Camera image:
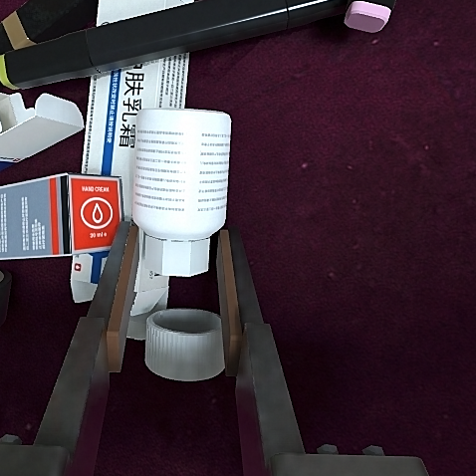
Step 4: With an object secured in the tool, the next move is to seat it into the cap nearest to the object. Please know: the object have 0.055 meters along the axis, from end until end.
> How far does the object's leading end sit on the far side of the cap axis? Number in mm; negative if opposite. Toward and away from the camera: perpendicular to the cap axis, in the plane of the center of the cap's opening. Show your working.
Leading end at [176, 265], cap at [187, 319]
Gap along the axis ≈ 19.7 mm
Pushed straight in, it lands at [173, 321]
Its miss has a component of 1.9 px to the near side
Scale that way ≈ 0.91 px/mm
Offset = 1.9 / 0.91 = 2.1 mm
=> -2.1
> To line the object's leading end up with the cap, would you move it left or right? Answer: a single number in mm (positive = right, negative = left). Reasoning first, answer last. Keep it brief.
Leading end at [176, 265], cap at [187, 319]
Gap along the axis ≈ 19.7 mm
Pushed straight in, it lands at [173, 321]
Its miss has a component of 13.5 px left
Scale that way ≈ 2.78 px/mm
Offset = 13.5 / 2.78 = 4.9 mm
=> 4.9
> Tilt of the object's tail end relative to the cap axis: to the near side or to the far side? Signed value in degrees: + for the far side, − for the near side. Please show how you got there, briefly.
If it were straight, the object would be seen about 79° from end-on
It's seen about 72° from end-on
Its tail end leans 79 - 72 = 7° to the near side, so its leading end points to the far side
=> -7
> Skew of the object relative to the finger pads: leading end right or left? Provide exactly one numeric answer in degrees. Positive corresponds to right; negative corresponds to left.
0
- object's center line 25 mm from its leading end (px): [180, 196]
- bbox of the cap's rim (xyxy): [152, 309, 222, 332]
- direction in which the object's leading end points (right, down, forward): [-0.05, 1.00, 0.07]
